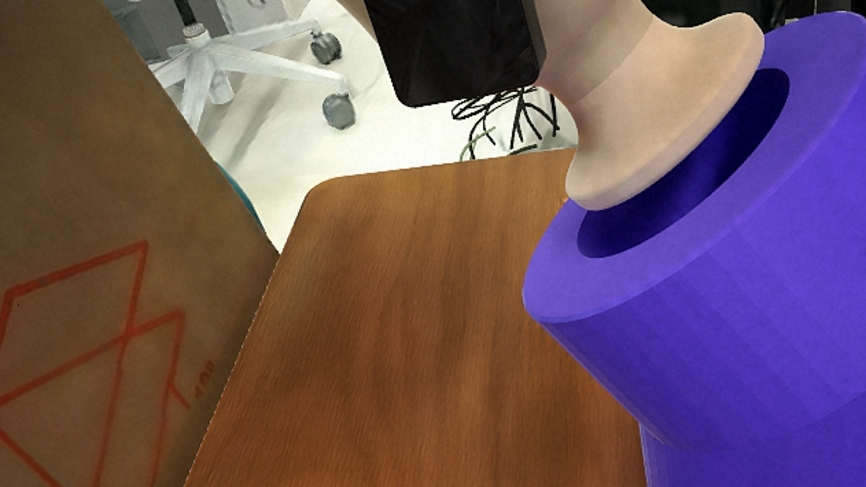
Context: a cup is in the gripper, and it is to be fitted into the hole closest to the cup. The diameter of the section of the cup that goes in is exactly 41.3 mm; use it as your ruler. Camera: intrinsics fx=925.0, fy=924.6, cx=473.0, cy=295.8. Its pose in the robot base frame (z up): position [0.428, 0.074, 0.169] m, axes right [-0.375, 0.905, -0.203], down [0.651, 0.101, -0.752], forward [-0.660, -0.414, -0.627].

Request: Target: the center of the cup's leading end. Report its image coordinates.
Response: [669, 122]

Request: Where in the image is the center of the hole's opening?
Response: [676, 162]

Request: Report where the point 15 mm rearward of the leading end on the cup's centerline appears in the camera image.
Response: [608, 60]

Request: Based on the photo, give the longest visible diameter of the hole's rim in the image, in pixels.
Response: 273

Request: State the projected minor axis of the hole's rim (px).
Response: 83

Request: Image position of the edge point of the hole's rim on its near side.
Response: [706, 198]

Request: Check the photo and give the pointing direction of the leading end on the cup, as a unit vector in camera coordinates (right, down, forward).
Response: [0.73, 0.63, 0.26]

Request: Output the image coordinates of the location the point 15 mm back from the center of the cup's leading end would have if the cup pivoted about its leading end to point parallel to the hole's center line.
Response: [611, 57]

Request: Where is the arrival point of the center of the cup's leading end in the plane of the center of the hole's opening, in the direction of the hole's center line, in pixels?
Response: [684, 140]

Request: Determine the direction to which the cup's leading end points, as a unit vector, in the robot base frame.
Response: [-0.04, 0.61, -0.79]

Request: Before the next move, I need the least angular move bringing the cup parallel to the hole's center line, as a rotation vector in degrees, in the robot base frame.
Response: [-2, -2, -1]

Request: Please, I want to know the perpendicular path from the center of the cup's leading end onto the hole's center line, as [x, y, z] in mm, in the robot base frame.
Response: [6.8, 0.1, 0.1]

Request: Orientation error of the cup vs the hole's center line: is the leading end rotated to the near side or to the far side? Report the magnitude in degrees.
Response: 0.5° to the far side

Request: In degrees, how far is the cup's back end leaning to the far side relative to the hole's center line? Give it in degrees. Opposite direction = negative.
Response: -0.5

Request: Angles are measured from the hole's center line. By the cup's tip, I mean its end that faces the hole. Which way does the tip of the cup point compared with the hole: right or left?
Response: Right

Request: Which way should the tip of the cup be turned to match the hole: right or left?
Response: Left

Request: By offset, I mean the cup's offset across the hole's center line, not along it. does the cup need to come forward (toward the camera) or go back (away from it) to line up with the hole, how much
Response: forward, 5.9 mm

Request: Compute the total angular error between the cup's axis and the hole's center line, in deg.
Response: 3.2
